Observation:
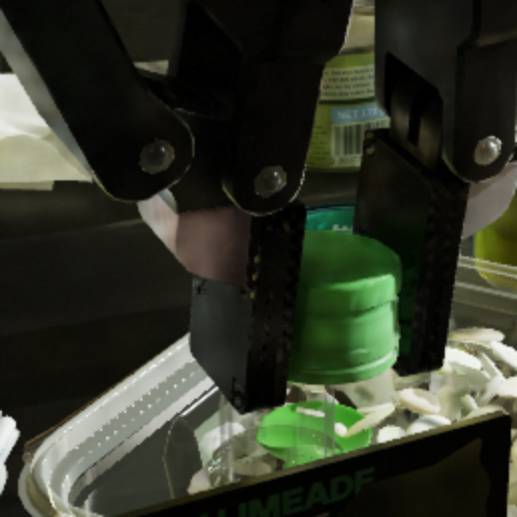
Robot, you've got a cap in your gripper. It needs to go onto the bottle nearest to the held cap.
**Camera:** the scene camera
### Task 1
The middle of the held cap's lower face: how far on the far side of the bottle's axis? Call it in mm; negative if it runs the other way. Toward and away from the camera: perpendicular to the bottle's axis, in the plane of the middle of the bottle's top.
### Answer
-2.7
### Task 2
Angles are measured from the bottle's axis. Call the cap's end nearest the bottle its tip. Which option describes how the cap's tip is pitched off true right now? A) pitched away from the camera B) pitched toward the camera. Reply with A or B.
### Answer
B
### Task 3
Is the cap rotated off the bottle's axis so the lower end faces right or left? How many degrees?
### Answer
left, 2°
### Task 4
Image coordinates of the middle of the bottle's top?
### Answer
(277, 395)
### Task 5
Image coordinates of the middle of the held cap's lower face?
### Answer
(321, 353)
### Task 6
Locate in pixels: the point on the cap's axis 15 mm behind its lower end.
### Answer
(324, 269)
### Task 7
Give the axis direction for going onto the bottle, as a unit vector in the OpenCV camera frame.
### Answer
[-0.04, 0.91, 0.42]
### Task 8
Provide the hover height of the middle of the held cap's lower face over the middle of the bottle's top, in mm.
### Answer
9.4 mm
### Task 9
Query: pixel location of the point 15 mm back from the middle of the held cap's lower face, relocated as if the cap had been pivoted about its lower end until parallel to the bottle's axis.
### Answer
(321, 272)
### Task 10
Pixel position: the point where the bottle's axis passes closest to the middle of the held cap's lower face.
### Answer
(276, 346)
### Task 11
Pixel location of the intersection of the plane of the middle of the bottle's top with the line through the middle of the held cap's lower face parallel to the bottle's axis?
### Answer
(322, 402)
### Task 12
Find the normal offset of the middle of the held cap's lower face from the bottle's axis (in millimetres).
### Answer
8.0 mm
